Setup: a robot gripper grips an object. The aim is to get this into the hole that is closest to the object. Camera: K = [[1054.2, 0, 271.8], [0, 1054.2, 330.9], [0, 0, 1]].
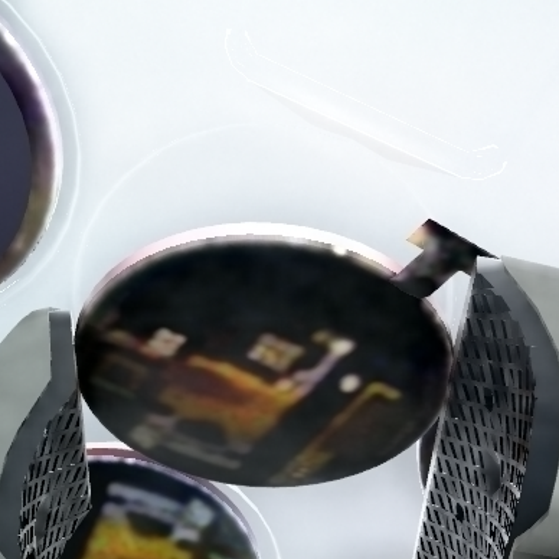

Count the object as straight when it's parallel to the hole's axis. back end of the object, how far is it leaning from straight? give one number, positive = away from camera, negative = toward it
+18°

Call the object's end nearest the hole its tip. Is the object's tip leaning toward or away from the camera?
It's leaning toward the camera.

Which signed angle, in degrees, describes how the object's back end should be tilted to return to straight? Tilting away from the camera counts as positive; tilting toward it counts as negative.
-18°

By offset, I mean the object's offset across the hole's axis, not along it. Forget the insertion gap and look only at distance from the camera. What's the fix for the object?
Move it toward the camera.
